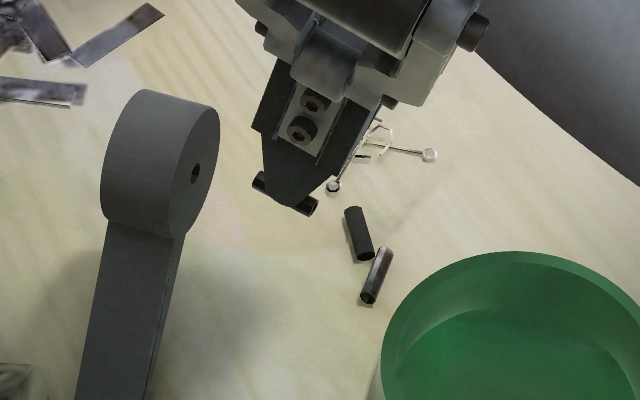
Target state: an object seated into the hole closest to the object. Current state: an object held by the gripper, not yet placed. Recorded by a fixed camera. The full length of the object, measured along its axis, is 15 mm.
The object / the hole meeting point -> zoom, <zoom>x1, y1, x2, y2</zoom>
<zoom>120, 70, 350, 300</zoom>
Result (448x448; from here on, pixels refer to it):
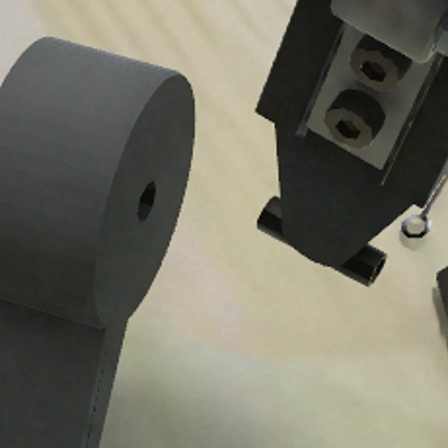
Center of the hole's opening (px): (146, 201)
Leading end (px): (266, 211)
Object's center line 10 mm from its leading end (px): (341, 251)
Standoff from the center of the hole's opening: 16.4 mm
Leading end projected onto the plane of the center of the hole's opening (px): (135, 174)
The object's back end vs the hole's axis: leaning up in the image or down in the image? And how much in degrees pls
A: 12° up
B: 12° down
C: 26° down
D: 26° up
B
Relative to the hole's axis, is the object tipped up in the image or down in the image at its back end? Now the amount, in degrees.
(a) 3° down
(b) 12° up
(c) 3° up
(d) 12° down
d
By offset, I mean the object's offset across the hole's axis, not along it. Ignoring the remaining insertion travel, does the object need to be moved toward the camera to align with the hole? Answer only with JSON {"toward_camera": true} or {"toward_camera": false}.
{"toward_camera": false}
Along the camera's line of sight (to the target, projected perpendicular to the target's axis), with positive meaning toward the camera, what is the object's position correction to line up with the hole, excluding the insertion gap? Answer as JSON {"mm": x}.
{"mm": -7.7}
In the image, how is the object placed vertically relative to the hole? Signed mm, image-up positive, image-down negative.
+2.7 mm
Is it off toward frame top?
Yes
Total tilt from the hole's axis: 12°
